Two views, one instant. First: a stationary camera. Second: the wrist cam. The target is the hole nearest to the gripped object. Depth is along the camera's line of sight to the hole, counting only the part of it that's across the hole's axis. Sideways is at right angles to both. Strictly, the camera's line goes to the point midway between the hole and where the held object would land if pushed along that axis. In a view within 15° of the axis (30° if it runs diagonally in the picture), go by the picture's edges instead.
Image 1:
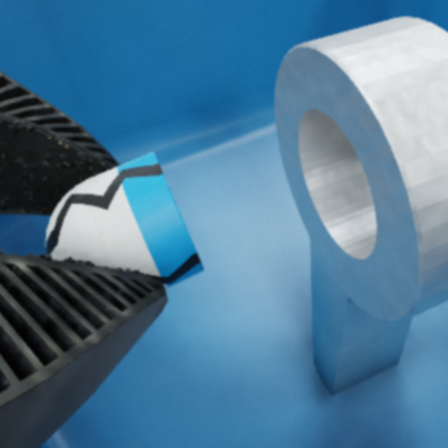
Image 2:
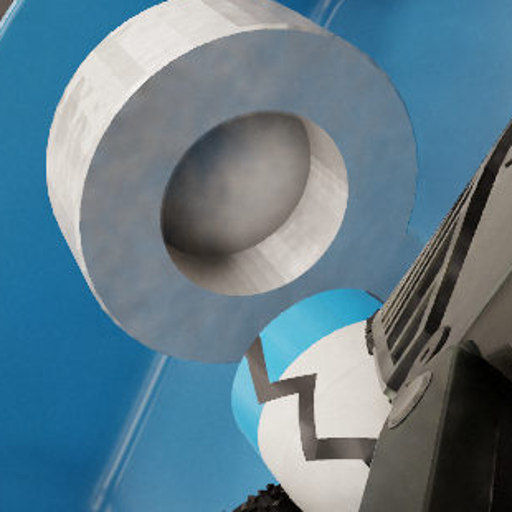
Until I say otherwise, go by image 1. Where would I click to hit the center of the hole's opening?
[333, 184]
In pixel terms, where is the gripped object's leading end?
[179, 210]
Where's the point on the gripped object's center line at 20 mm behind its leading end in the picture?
[87, 251]
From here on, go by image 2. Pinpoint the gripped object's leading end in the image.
[316, 369]
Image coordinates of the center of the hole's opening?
[256, 206]
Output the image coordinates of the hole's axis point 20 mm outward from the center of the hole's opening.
[306, 259]
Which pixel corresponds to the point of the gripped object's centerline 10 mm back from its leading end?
[354, 413]
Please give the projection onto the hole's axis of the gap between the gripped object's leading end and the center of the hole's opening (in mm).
30.6 mm
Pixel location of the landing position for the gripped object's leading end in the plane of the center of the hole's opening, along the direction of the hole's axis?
[240, 273]
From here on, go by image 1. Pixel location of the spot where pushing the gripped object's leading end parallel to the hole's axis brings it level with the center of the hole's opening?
[308, 165]
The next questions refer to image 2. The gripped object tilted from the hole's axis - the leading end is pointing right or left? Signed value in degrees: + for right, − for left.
-2
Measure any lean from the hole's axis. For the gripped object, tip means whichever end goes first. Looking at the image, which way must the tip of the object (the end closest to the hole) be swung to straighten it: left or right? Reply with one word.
right
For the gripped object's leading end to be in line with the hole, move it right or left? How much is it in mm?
right, 9.2 mm
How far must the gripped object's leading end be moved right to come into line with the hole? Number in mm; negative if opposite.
9.2
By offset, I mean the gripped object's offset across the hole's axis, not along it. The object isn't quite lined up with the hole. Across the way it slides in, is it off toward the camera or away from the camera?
away
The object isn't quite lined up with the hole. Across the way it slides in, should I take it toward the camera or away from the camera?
toward
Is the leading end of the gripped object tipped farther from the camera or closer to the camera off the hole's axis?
closer
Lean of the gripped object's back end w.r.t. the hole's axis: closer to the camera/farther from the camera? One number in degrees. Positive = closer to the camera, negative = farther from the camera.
-9
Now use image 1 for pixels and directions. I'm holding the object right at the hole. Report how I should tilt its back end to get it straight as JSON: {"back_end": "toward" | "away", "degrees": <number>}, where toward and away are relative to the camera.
{"back_end": "toward", "degrees": 7}
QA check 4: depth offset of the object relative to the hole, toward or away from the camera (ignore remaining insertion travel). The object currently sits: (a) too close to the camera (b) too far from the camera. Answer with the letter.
b
